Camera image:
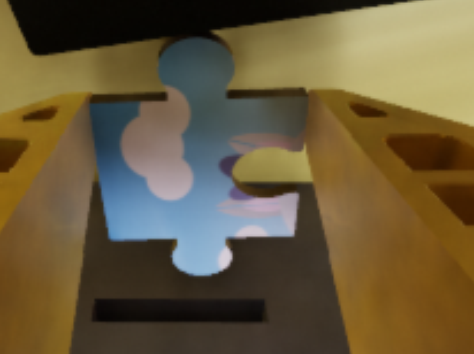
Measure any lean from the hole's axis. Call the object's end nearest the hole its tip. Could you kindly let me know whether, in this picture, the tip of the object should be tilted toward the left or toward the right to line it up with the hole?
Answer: The tip should be tilted toward the left.
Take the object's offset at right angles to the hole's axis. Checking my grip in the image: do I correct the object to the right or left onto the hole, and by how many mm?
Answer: Left, 5.6 mm
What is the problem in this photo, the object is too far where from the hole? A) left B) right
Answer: B
